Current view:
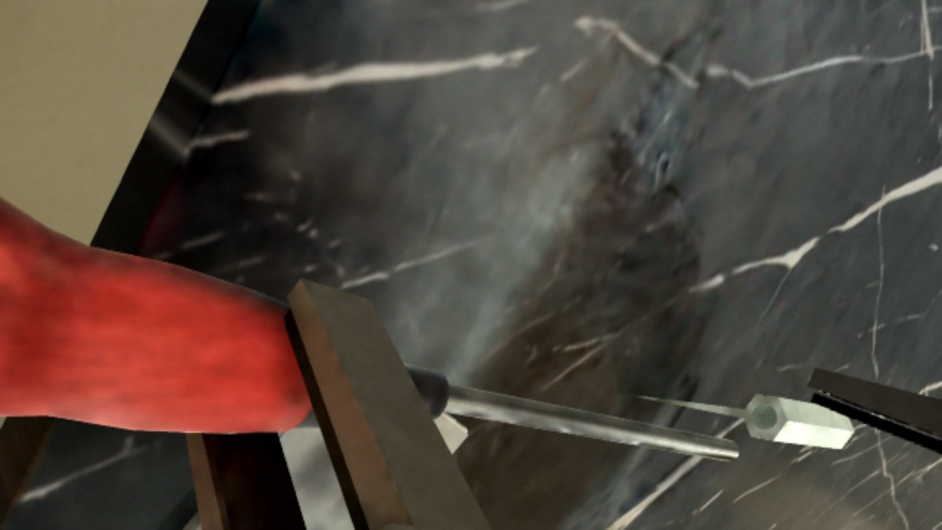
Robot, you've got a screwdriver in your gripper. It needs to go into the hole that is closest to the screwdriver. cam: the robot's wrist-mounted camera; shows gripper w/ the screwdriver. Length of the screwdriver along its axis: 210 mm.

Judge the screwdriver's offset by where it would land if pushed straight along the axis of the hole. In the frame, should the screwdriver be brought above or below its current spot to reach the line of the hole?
Above
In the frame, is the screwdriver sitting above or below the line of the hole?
Below
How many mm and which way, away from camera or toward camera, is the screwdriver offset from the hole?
2.2 mm away from the camera.
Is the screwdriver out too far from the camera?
Yes
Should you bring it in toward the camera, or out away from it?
In toward the camera
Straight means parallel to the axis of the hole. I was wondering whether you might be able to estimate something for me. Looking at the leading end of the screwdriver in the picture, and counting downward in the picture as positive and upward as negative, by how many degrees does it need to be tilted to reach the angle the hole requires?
-3°
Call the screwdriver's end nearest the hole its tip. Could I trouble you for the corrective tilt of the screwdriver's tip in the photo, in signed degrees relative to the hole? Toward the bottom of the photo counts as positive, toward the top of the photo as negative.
-3°
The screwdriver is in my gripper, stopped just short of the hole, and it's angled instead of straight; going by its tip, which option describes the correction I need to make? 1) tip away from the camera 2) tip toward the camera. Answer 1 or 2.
1
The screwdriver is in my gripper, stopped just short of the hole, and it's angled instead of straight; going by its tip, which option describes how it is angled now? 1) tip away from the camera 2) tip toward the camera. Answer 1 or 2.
2
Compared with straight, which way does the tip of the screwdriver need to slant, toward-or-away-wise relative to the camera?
Away from the camera
